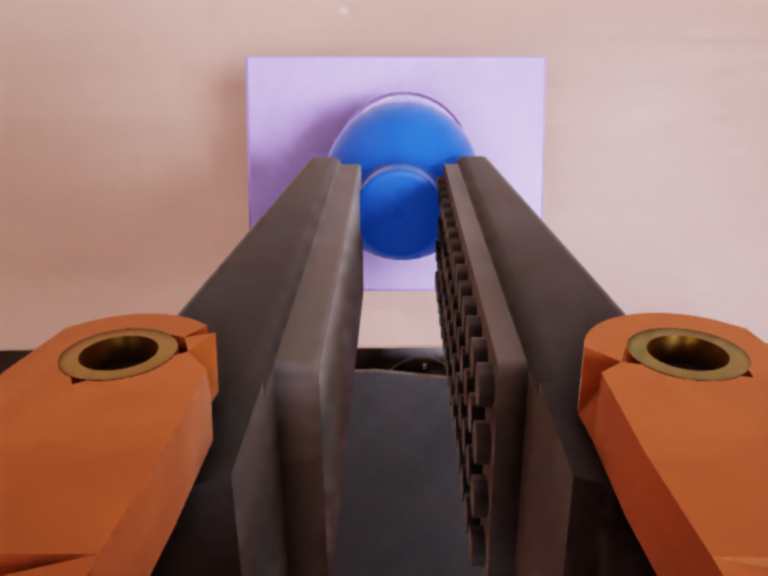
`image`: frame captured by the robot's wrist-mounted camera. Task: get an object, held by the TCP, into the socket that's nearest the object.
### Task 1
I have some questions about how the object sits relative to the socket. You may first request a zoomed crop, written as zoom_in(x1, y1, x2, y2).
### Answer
zoom_in(270, 20, 570, 320)
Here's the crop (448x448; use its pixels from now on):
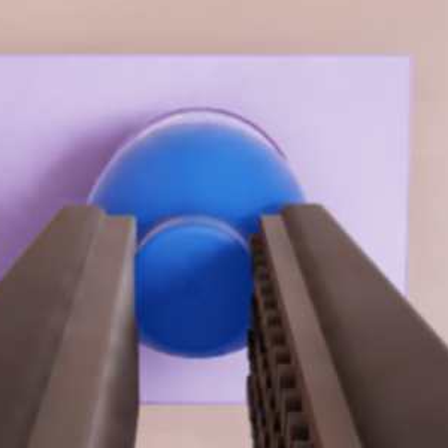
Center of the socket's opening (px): (198, 209)
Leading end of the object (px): (200, 204)
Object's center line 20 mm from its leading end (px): (197, 239)
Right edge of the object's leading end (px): (292, 205)
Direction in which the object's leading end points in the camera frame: [0.04, -0.36, 0.93]
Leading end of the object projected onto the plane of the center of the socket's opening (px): (198, 208)
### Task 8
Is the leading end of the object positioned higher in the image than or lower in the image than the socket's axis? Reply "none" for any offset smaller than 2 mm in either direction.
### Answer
none
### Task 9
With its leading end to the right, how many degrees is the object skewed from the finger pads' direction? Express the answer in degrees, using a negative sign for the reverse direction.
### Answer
2
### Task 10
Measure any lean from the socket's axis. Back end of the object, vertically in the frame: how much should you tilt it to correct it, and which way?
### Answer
15°, up
